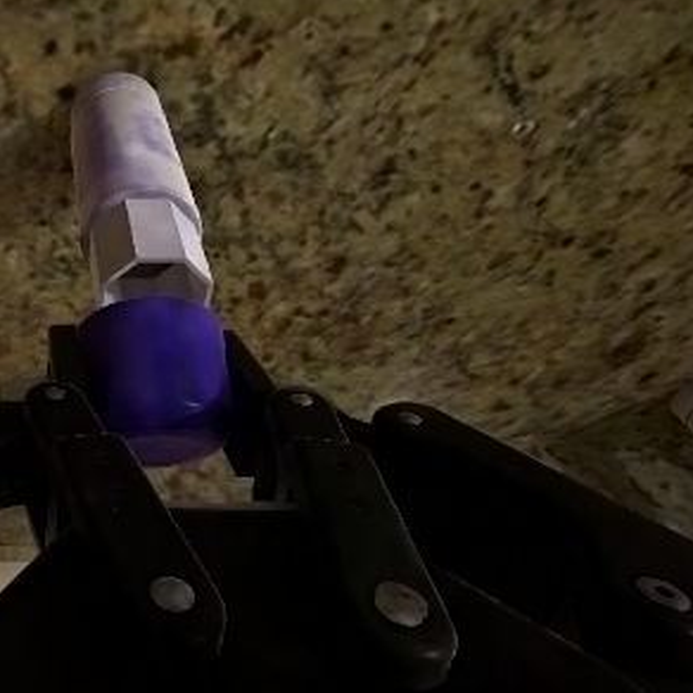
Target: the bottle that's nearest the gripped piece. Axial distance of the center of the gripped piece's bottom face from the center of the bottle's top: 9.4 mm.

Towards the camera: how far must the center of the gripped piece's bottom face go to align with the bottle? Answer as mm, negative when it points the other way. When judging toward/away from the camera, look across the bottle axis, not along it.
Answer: 0
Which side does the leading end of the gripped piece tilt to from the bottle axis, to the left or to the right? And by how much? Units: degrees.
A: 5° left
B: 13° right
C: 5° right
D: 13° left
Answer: C
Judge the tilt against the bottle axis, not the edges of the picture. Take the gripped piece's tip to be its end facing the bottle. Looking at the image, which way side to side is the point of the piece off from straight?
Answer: Right
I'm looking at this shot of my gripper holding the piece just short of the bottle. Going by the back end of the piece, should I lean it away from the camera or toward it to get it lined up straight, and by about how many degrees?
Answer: Toward the camera, 18°
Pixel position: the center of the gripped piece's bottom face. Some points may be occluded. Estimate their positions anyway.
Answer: (146, 330)
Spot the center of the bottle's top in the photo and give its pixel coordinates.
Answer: (154, 303)
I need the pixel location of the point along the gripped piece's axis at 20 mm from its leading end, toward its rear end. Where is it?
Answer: (153, 404)
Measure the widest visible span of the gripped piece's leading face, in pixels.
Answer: 147
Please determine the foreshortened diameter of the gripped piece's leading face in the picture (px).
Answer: 67
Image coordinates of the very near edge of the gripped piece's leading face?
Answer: (135, 294)
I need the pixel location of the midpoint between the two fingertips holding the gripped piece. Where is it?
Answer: (137, 356)
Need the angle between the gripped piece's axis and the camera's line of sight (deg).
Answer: 62
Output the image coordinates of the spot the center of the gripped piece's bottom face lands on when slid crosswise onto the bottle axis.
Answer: (159, 327)
